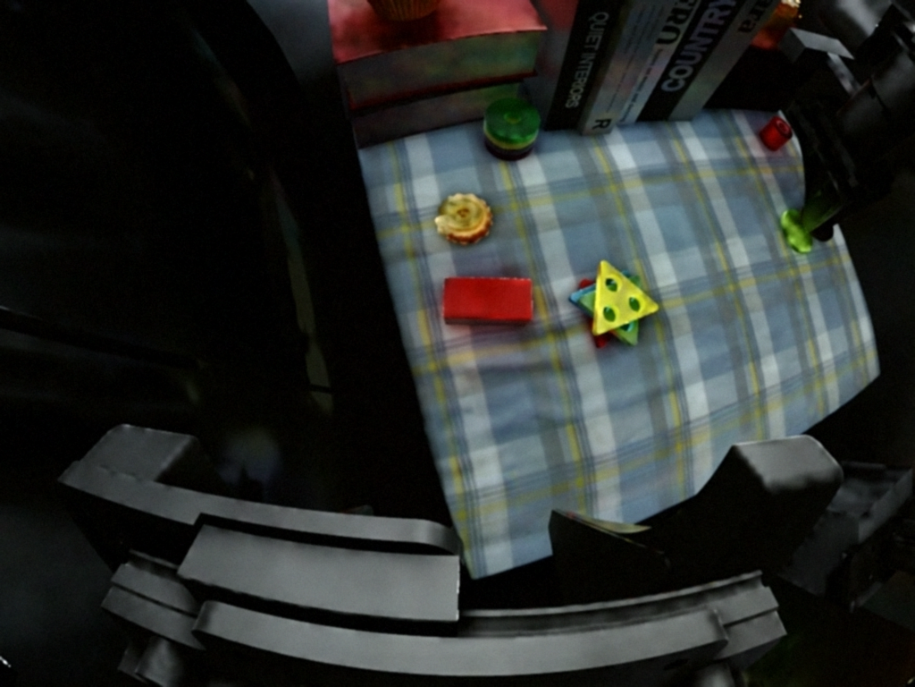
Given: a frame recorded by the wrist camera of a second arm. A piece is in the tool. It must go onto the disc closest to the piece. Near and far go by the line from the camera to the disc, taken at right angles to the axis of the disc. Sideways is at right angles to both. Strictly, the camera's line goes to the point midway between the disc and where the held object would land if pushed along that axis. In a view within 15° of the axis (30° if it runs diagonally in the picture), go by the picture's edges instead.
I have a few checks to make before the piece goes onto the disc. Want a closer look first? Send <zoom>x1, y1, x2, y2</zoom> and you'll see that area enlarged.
<zoom>740, 190, 840, 290</zoom>
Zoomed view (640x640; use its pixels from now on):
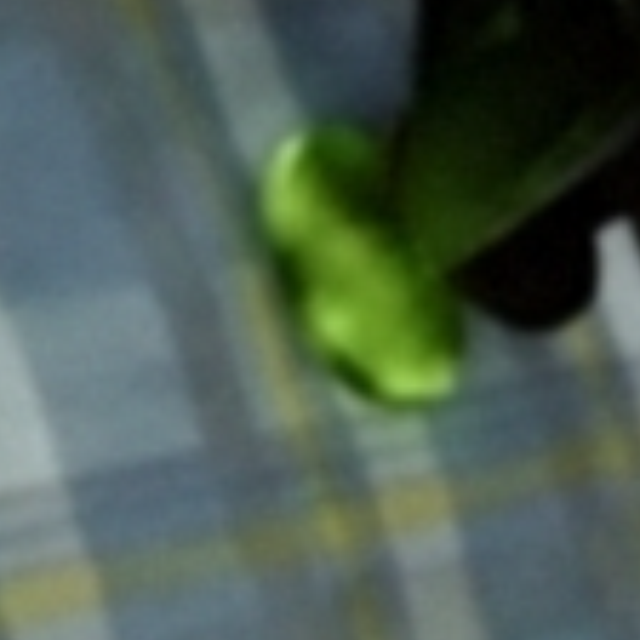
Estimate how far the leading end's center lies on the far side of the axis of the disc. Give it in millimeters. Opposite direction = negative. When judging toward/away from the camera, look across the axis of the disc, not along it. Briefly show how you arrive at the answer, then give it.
Leading end at (485, 221), disc at (378, 259)
Gap along the axis ≈ 6.8 mm
Pushed straight on, it lands at (459, 236)
Its miss has a component of 82.1 px away from the camera
Scale that way ≈ 3.27 px/mm
Offset = 82.1 / 3.27 = 25.1 mm
=> 25.1
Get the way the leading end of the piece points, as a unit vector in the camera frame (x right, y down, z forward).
[0.09, 0.35, 0.93]
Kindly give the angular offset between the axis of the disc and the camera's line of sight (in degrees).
52 degrees
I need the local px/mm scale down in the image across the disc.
6.3
